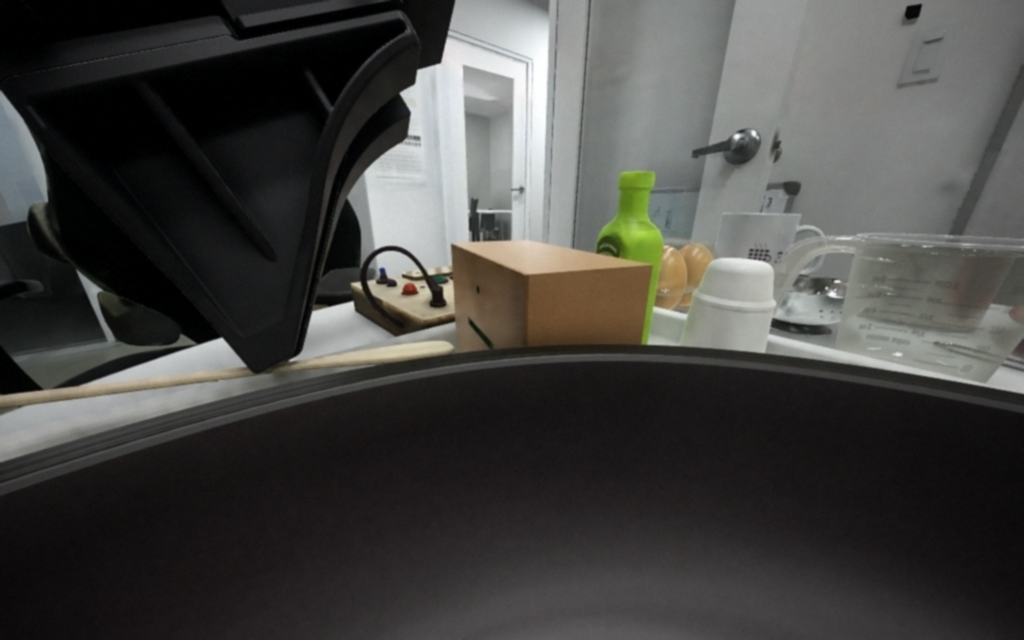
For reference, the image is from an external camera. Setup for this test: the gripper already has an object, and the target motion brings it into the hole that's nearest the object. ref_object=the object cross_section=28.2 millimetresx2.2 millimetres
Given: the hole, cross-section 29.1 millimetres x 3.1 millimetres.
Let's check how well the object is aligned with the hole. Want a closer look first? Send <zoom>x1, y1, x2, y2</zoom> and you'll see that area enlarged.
<zoom>140, 90, 530, 480</zoom>
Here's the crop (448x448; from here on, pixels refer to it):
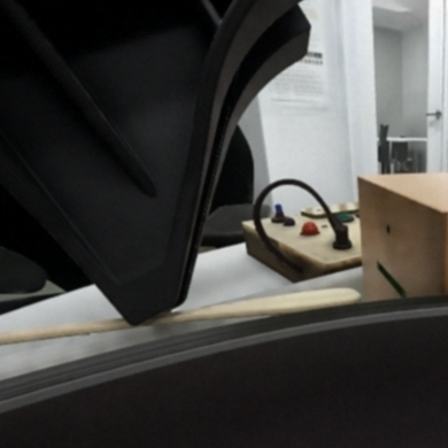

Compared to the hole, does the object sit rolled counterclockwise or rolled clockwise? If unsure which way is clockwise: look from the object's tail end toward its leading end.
Counterclockwise

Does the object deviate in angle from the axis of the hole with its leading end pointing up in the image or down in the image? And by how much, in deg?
Down, 2°

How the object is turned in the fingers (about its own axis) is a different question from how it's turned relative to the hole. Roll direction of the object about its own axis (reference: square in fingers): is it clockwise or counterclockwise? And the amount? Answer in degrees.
Clockwise, 7°

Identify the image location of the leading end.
(357, 294)

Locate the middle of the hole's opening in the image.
(389, 278)

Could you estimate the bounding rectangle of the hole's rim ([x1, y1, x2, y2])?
[378, 262, 402, 297]

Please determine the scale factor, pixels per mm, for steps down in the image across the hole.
2.7

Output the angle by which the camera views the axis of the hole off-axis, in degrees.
75°

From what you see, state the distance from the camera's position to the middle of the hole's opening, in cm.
13.7 cm

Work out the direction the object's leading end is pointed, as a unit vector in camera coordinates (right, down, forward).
[0.93, -0.09, 0.37]

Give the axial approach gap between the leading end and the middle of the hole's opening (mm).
12 mm

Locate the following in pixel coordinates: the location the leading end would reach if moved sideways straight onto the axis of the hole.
(357, 283)

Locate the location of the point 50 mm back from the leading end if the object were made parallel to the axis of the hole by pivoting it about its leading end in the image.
(198, 318)

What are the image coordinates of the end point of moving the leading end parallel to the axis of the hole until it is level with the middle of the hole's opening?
(390, 289)
